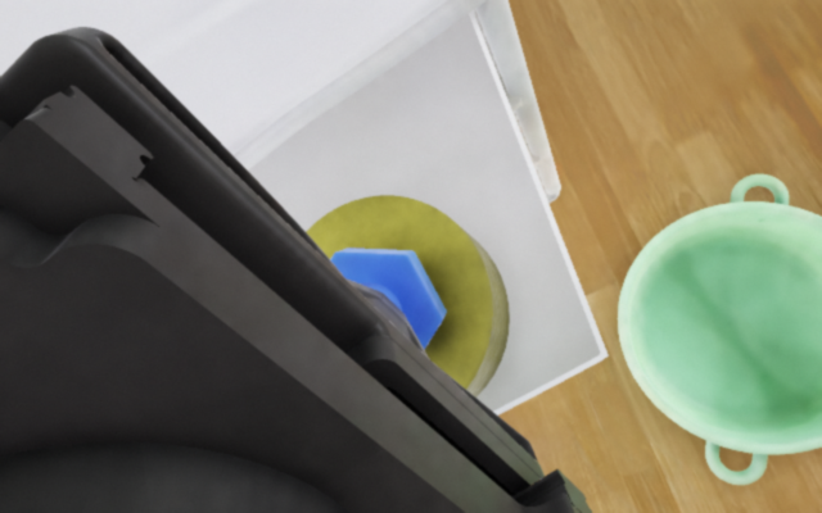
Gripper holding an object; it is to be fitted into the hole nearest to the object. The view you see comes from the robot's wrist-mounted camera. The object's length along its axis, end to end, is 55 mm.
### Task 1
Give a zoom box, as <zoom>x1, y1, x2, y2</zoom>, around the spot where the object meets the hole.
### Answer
<zoom>260, 140, 550, 430</zoom>
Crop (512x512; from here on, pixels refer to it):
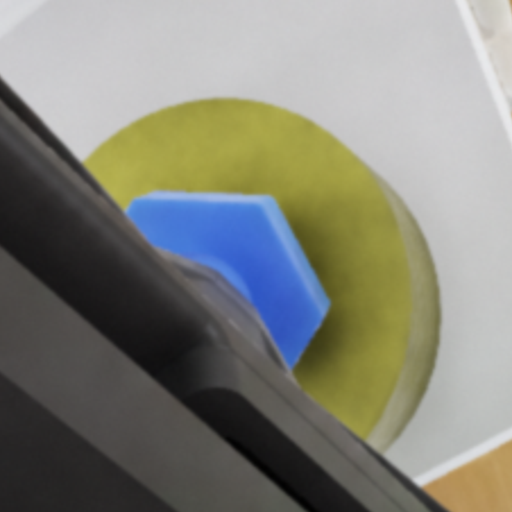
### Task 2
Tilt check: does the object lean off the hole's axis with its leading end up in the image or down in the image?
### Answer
Up
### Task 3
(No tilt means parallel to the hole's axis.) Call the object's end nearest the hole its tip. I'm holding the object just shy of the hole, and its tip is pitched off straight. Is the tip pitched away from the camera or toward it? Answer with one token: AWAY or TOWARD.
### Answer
AWAY
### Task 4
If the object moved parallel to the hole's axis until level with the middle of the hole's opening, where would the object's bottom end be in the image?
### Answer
(228,300)
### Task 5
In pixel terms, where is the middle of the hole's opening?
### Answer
(201,301)
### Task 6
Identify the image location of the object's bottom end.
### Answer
(211,296)
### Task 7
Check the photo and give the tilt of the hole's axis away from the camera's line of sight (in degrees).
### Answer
23.9 degrees
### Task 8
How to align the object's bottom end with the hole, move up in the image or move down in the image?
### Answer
Down
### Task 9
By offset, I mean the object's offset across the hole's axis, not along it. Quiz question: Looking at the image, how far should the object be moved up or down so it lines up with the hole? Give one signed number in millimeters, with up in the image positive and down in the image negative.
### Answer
-1.4 mm
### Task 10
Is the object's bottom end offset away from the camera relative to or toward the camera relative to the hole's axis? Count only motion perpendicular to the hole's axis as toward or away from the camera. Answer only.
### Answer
Toward
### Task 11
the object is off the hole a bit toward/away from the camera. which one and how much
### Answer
toward, 5.9 mm
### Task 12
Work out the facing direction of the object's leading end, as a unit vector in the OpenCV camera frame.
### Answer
[0.17, -0.11, 0.98]
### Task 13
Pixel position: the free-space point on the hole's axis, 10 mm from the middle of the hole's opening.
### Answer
(182,297)
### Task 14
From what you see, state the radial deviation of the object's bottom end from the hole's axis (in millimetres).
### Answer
6.1 mm
